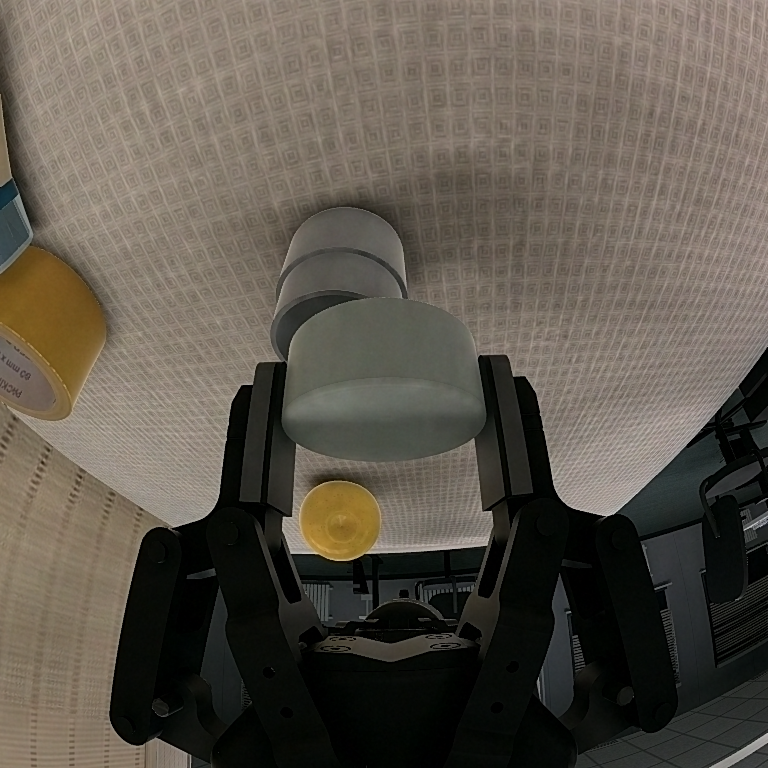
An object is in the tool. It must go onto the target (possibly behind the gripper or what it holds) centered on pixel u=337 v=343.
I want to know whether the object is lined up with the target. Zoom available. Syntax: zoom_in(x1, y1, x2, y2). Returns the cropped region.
zoom_in(140, 120, 580, 560)
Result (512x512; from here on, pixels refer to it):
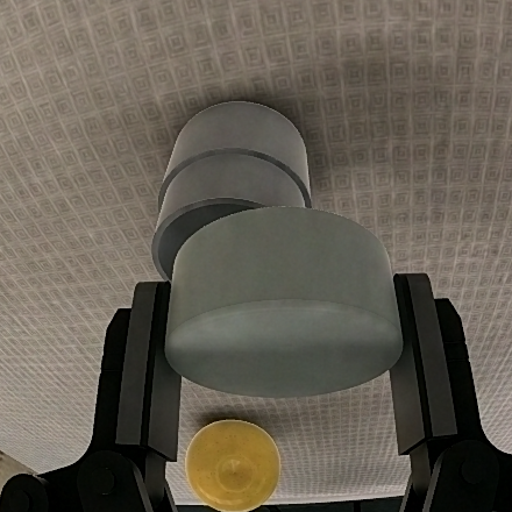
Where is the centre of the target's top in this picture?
(229, 260)
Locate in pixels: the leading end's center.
(282, 277)
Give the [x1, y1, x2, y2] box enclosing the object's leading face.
[174, 206, 389, 325]
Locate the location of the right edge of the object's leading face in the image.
(385, 280)
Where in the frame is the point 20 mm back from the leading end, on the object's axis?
(284, 355)
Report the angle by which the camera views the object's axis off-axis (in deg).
57°
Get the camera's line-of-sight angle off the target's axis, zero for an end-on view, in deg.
46°
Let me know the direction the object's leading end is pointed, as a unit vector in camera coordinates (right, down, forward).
[-0.02, -0.88, 0.48]
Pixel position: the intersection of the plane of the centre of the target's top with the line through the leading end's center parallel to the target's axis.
(281, 231)
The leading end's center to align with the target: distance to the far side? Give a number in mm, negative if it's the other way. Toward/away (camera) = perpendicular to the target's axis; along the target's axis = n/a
12.1
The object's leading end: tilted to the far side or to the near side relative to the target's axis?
near side
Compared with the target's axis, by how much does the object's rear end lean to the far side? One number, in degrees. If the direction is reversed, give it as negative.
9
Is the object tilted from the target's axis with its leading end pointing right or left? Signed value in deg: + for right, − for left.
-1
